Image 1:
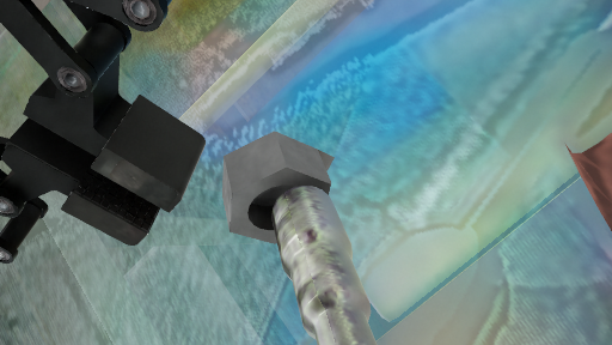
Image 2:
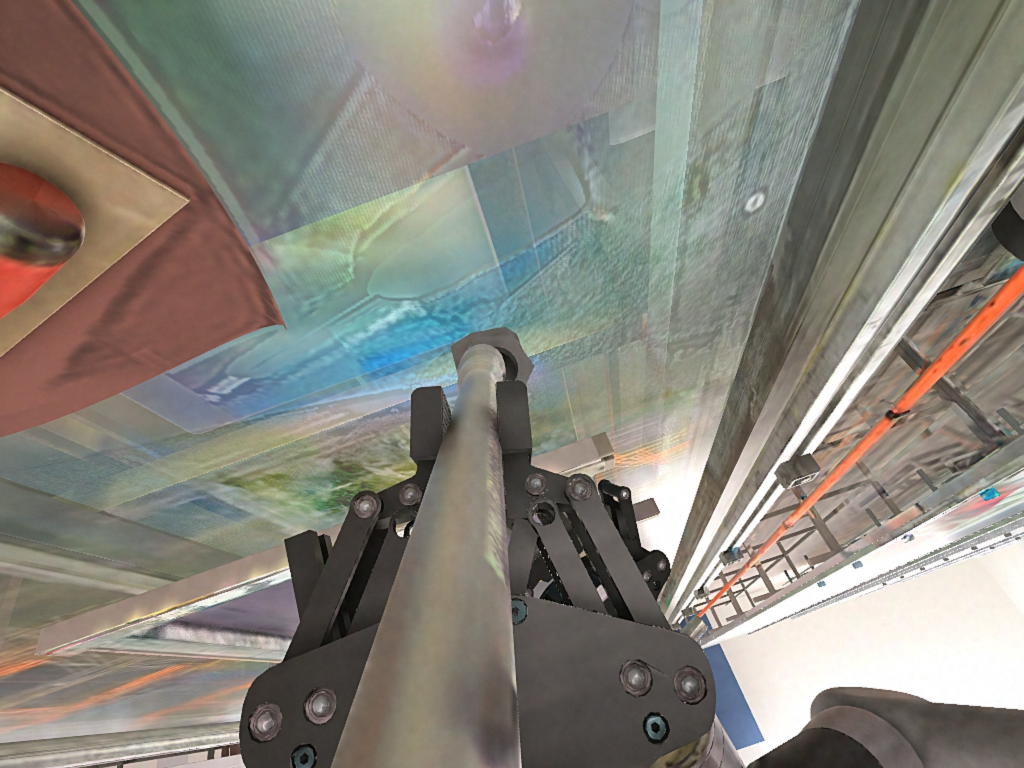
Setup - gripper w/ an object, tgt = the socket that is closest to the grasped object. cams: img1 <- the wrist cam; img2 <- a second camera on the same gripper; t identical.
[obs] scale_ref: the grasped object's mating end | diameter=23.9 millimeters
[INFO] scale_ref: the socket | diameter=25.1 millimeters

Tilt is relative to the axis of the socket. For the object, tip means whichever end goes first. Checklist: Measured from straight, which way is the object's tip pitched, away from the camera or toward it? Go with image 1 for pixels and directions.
The tip is pitched 18° away from the camera.
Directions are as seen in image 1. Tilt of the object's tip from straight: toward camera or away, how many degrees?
Away, 18°
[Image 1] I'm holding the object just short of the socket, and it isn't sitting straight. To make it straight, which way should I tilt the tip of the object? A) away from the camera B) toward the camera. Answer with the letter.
B
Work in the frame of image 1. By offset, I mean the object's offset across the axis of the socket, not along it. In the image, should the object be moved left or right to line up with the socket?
Left
